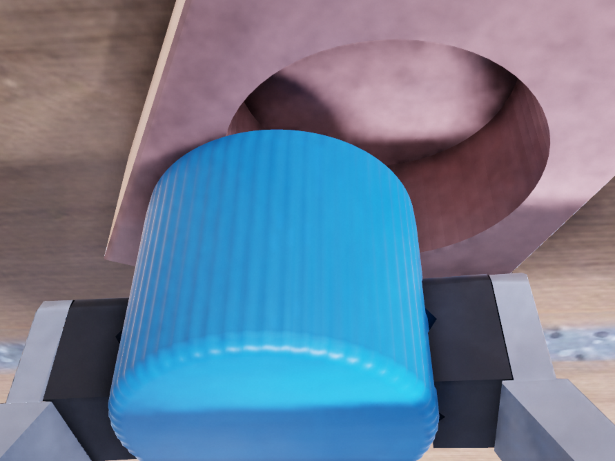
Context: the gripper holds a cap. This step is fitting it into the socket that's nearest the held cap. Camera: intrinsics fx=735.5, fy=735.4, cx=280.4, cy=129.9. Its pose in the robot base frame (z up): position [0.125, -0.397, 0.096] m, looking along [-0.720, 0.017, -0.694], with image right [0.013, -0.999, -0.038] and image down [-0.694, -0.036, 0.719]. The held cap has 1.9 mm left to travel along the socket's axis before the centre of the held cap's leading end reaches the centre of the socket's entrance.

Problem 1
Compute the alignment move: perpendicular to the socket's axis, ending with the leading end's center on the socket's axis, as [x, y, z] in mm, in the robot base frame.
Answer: [13.7, -14.6, 0.0]
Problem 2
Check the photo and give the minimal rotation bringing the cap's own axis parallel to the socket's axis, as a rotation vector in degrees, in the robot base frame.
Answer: [0, -4, 0]
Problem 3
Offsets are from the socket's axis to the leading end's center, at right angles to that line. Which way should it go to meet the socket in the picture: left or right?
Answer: Right
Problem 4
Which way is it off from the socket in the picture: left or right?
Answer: Left
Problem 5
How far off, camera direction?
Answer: 13 mm too far from the camera.
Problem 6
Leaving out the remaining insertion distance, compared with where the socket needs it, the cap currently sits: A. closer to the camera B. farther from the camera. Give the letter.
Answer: B
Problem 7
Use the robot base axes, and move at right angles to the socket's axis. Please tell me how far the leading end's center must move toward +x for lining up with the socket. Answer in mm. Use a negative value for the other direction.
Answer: 14
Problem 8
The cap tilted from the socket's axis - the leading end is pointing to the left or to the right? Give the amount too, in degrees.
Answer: left, 1°
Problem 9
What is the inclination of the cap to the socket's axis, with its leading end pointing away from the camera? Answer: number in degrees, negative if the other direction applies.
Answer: 4
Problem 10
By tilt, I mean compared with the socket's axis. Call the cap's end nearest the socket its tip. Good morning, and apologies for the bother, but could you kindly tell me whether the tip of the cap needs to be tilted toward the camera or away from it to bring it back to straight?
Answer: Toward
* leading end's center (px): (280, 228)
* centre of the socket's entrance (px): (383, 164)
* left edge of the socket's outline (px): (224, 165)
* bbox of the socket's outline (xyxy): [223, 39, 550, 255]
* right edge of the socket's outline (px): (546, 163)
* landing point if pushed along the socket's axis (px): (281, 218)
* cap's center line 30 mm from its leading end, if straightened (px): (271, 417)
